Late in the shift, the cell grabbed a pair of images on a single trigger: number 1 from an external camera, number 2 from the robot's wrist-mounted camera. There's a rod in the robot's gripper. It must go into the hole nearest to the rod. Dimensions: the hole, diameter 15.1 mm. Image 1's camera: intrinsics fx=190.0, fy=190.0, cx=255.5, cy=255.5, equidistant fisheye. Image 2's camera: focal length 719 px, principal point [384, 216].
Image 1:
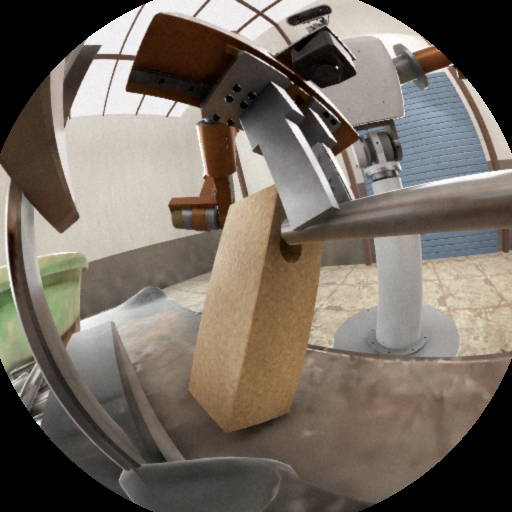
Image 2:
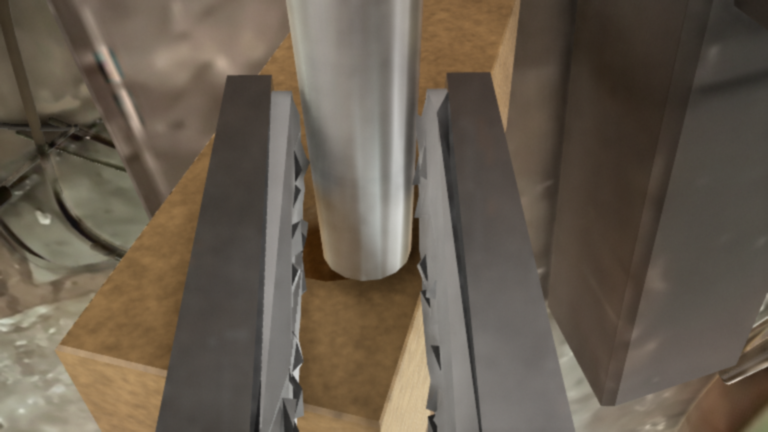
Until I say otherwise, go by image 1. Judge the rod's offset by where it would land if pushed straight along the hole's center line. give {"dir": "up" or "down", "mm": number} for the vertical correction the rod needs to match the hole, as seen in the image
{"dir": "down", "mm": 6.1}
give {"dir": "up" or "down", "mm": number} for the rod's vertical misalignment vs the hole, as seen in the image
{"dir": "up", "mm": 6.1}
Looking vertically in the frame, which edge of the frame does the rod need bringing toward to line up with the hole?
The bottom edge
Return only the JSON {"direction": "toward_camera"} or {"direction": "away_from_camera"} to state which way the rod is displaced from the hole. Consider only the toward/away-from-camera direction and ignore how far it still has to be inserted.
{"direction": "toward_camera"}
